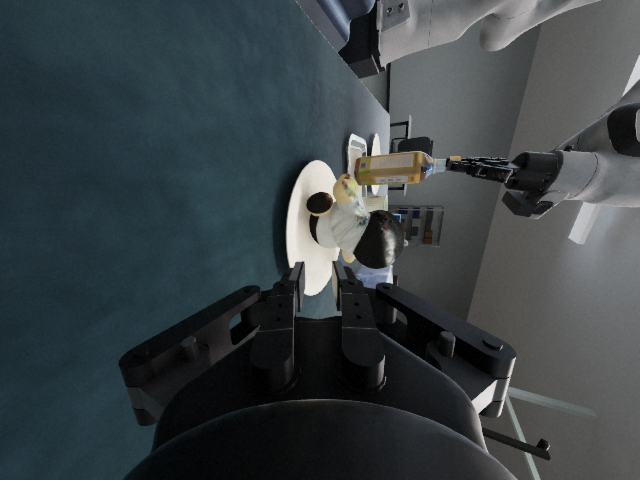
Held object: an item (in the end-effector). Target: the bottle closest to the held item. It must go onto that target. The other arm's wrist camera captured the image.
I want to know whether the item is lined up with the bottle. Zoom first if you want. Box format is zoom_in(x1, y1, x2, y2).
zoom_in(400, 120, 500, 220)
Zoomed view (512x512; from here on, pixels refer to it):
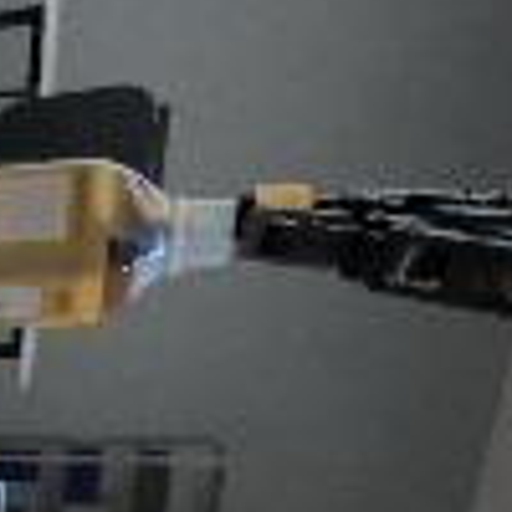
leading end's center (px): (247, 225)
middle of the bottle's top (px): (228, 232)
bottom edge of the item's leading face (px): (238, 263)
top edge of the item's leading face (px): (256, 186)
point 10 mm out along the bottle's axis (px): (255, 230)
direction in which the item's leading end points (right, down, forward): [-0.91, -0.16, 0.37]
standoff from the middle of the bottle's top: 7.7 mm
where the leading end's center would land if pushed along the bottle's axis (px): (227, 226)
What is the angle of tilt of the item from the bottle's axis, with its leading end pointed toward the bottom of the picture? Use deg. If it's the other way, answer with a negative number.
-5
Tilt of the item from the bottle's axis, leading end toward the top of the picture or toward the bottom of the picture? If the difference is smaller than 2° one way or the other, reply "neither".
up
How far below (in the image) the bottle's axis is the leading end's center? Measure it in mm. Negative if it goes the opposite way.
-2.4
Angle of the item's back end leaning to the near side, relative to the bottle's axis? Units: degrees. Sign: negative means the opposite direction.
0
